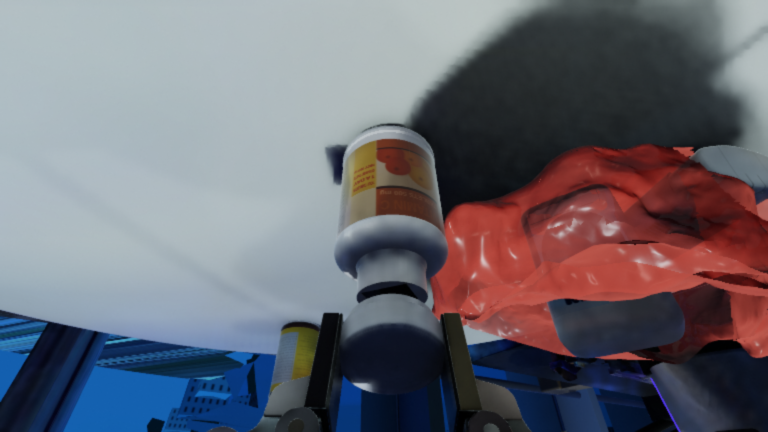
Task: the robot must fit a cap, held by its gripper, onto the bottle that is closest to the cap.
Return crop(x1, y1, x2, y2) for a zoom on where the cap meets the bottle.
crop(330, 230, 480, 380)
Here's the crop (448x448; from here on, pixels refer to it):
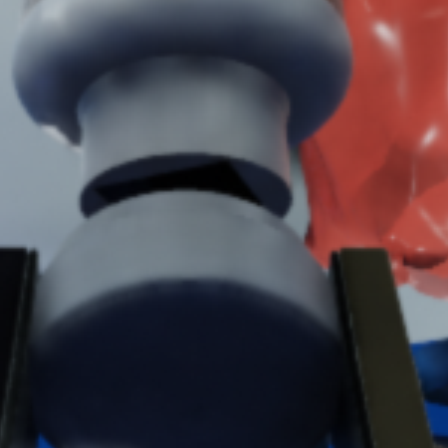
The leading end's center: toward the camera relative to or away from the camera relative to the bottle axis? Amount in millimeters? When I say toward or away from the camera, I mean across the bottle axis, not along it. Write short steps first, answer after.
Leading end at (182, 292), bottle at (185, 204)
Gap along the axis ≈ 16.3 mm
Pushed straight on, it lands at (179, 180)
Its miss has a component of 23.7 px toward the camera
Scale that way ≈ 3.1 px/mm
Offset = 23.7 / 3.1 = 7.6 mm
Answer: Toward, 7.6 mm
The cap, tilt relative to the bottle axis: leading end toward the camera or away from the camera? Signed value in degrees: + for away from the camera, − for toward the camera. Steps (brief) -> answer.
If it were straight, the cap would be seen about 69° from end-on
It's seen about 48° from end-on
Its tail end leans 69 - 48 = 21° toward the camera, so its leading end points away from the camera
Answer: 21
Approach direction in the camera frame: [-0.01, -0.77, 0.63]
